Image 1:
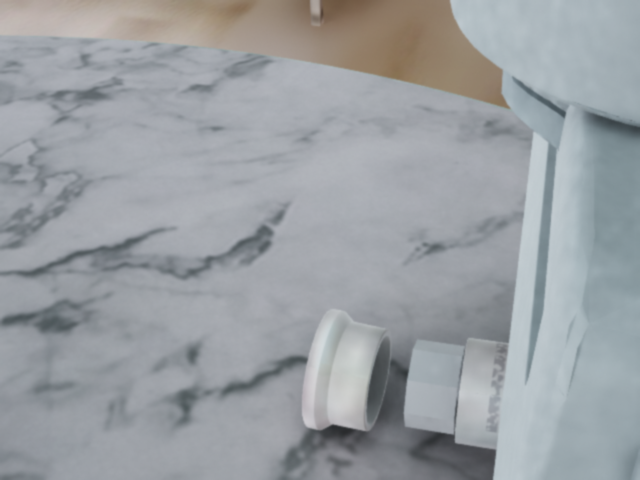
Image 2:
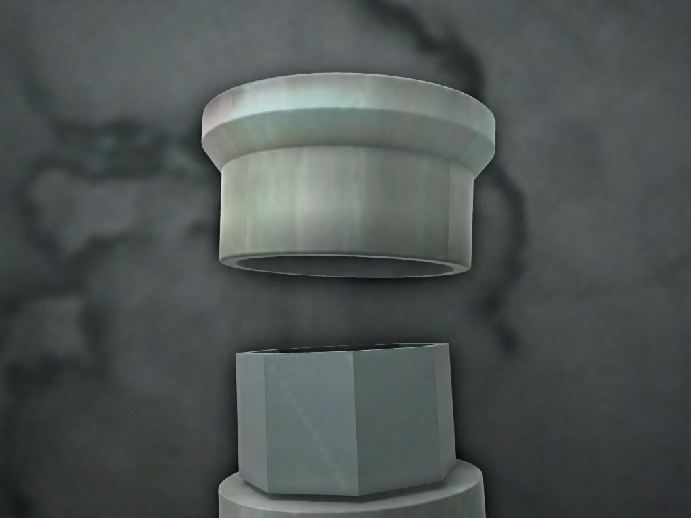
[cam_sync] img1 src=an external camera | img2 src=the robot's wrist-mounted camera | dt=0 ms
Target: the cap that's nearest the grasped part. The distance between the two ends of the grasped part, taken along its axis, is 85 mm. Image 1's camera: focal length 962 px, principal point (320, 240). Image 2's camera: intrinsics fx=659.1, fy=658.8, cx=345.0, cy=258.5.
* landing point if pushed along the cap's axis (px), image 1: (378, 375)
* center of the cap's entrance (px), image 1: (378, 380)
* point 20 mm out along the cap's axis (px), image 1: (449, 395)
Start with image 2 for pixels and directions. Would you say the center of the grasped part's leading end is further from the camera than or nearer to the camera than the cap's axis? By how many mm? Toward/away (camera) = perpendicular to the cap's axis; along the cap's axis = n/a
nearer, 1.6 mm
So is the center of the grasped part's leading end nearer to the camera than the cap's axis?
yes
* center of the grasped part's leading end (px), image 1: (410, 382)
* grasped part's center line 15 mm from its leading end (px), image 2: (350, 484)
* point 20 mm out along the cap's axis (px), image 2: (340, 443)
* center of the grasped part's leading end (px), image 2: (343, 347)
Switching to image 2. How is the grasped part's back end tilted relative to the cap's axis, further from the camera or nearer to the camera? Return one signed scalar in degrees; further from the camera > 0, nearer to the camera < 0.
-0.3
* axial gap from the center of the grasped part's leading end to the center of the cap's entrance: 9.1 mm
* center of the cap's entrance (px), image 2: (345, 267)
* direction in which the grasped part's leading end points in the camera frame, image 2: [-0.05, -0.99, 0.11]
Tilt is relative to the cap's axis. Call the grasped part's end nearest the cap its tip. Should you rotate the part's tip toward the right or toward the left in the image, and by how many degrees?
Toward the right, 4.5°
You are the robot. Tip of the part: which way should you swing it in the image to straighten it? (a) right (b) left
a
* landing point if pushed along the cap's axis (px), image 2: (345, 266)
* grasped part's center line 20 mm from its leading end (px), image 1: (484, 393)
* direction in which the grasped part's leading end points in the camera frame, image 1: [-0.97, -0.12, 0.20]
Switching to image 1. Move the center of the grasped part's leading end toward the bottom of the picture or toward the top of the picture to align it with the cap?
down
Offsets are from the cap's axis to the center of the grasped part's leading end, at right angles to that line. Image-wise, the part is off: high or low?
High
